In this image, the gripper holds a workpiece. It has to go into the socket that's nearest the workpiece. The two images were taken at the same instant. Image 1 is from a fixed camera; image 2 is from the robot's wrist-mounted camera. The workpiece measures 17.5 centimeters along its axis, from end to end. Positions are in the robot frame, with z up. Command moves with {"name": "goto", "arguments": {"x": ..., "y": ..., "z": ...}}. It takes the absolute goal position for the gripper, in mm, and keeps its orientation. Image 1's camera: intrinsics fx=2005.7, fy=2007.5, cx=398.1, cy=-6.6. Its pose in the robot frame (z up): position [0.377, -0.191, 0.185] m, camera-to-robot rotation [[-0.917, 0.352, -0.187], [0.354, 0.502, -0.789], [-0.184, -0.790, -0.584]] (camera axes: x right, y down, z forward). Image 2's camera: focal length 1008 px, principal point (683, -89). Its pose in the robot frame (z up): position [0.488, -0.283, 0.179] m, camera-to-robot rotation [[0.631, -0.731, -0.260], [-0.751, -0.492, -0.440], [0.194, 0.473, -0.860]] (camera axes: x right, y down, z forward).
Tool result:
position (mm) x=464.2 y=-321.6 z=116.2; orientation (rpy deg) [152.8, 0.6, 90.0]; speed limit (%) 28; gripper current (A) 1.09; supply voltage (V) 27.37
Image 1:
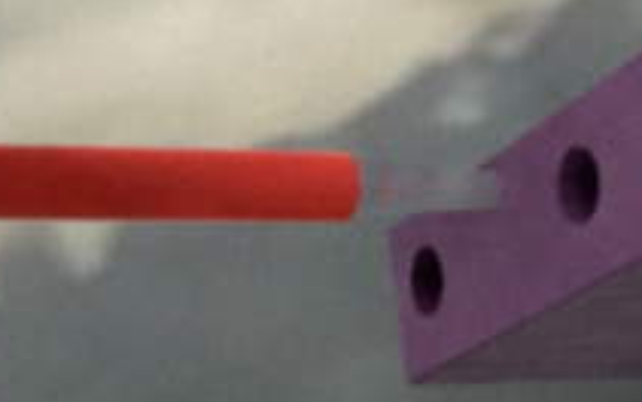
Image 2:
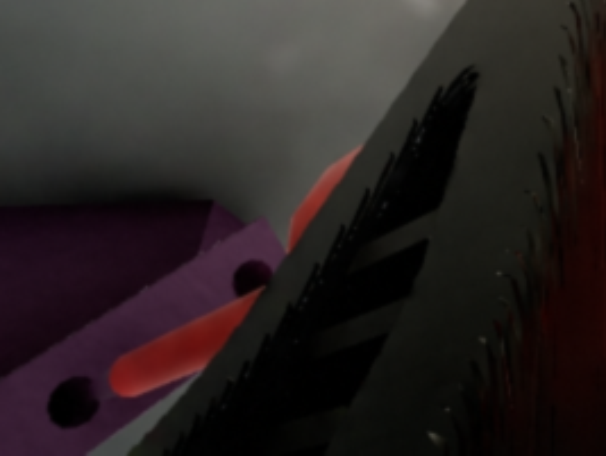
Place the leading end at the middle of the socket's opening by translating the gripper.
{"name": "goto", "arguments": {"x": 456.8, "y": -320.5, "z": 113.9}}
